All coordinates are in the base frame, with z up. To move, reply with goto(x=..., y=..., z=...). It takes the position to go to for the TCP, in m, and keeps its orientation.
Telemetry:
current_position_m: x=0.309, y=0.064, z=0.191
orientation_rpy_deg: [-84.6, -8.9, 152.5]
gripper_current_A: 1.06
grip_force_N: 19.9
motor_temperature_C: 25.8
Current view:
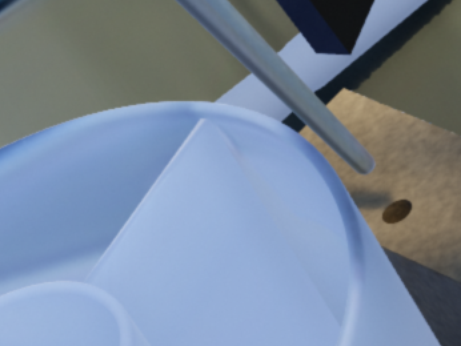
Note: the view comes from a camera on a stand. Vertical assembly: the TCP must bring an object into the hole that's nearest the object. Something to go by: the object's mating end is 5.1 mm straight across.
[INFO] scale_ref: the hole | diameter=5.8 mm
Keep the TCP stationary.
goto(x=0.309, y=0.064, z=0.191)
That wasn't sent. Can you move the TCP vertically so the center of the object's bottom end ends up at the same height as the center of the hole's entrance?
goto(x=0.309, y=0.064, z=0.182)
